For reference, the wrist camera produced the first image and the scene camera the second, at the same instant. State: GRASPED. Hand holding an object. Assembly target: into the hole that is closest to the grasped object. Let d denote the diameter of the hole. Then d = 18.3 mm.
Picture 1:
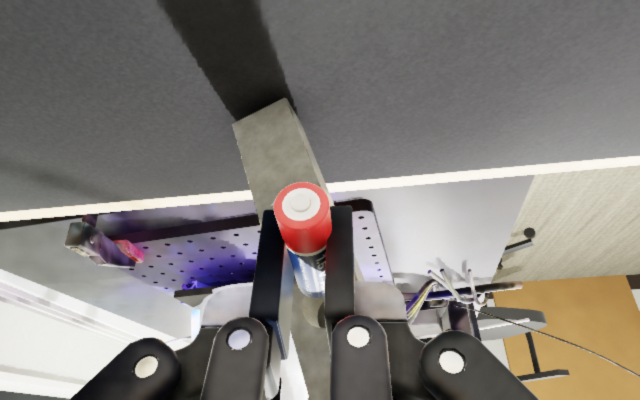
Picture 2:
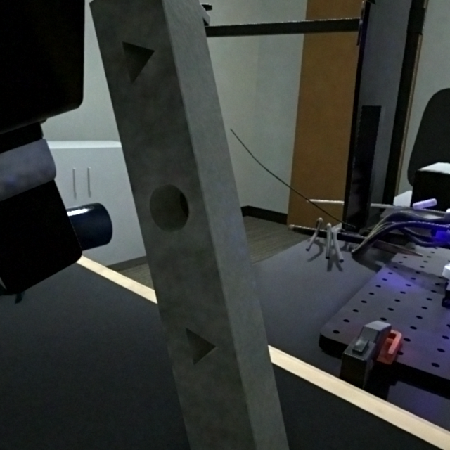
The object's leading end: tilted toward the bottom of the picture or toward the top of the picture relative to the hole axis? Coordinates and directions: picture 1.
Down
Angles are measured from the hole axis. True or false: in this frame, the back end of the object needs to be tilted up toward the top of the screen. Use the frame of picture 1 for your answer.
False
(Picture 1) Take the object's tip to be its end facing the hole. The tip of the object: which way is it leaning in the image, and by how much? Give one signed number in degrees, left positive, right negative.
14°
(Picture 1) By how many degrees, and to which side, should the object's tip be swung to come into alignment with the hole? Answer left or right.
14 degrees, right
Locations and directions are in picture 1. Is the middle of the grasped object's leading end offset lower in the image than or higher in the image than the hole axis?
Higher
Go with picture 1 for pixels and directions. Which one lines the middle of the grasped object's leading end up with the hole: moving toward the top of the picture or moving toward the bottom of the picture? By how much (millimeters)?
Down, 1.7 mm
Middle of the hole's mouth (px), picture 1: (323, 304)
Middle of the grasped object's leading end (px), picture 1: (317, 279)
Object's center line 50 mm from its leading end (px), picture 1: (300, 203)
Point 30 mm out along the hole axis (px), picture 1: (296, 282)
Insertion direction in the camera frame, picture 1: [0.31, 0.45, 0.84]
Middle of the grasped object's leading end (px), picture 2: (102, 223)
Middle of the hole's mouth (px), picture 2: (168, 208)
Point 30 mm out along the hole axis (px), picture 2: (108, 224)
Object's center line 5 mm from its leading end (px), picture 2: (88, 226)
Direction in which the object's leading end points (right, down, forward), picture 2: [0.70, -0.21, 0.68]
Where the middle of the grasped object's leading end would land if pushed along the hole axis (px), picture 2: (155, 209)
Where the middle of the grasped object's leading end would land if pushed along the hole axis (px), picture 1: (338, 298)
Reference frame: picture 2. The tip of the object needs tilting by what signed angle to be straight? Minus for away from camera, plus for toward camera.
-14°
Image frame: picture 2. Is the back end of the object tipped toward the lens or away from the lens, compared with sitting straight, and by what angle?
Away from the lens, 14°
